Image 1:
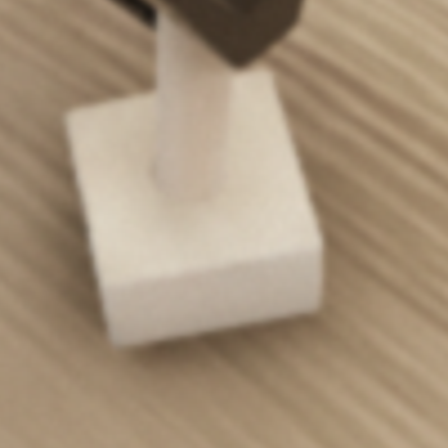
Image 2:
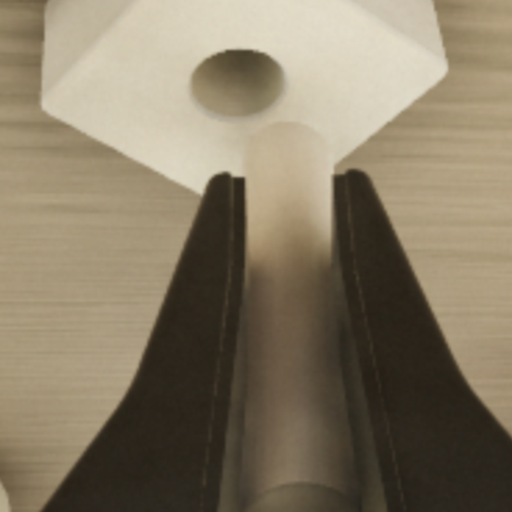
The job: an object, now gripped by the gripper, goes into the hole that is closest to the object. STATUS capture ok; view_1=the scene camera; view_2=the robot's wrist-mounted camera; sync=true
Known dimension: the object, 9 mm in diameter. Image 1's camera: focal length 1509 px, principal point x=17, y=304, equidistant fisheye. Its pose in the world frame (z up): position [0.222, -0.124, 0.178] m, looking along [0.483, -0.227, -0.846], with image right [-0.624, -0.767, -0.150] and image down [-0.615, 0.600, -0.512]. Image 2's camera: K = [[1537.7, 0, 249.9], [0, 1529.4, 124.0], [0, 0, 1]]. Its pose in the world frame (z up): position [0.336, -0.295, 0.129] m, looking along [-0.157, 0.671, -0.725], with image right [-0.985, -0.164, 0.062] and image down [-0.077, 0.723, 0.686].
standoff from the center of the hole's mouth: 6 mm
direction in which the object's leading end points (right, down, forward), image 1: [0.05, 0.68, 0.74]
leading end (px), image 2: x=286, y=158
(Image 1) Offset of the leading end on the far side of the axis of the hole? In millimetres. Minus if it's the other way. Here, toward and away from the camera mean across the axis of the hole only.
-6
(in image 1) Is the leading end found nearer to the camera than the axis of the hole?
yes
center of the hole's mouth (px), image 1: x=187, y=168
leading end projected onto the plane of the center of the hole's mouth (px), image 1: x=193, y=206
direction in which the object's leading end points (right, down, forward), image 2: [0.00, -0.52, 0.85]
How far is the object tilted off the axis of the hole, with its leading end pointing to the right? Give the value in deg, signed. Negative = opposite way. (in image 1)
-5.5
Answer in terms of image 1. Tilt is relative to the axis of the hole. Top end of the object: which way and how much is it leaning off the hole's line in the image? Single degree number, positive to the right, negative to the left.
5.5°
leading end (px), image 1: x=191, y=180
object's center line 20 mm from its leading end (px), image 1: x=195, y=54
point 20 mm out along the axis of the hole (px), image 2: x=251, y=239
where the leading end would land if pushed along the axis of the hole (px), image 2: x=281, y=118
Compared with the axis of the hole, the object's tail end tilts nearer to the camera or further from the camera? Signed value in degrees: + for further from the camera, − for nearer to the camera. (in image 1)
11.3
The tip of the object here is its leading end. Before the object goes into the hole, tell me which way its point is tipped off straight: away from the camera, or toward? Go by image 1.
Toward
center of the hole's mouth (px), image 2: x=238, y=88
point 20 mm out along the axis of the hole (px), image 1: x=177, y=71
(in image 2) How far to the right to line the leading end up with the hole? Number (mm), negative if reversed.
-4
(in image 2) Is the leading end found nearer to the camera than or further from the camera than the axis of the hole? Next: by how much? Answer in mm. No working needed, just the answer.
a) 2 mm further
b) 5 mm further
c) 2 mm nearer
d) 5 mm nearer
b
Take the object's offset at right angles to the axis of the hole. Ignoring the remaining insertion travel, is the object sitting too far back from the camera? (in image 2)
Yes.
